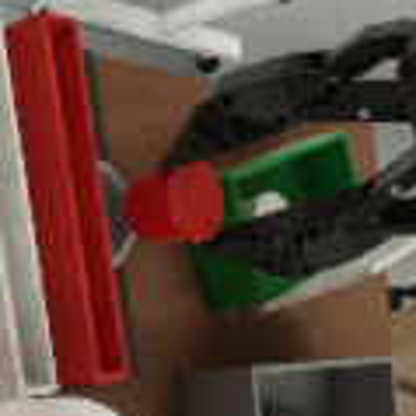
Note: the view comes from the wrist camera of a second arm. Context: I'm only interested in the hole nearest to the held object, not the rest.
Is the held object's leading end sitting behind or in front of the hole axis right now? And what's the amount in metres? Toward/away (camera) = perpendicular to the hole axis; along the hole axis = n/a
Unclear from this view: probably between 0.0040 m in front and 0.0080 m behind. I'd look again from closer, or from another side.
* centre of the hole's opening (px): (98,213)
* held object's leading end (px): (146,209)
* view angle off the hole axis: 46°
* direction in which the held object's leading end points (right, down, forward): [-0.77, 0.02, 0.64]
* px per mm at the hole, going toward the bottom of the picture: 2.0
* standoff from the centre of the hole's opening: 0.0308 m
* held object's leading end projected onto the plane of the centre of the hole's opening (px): (102,219)
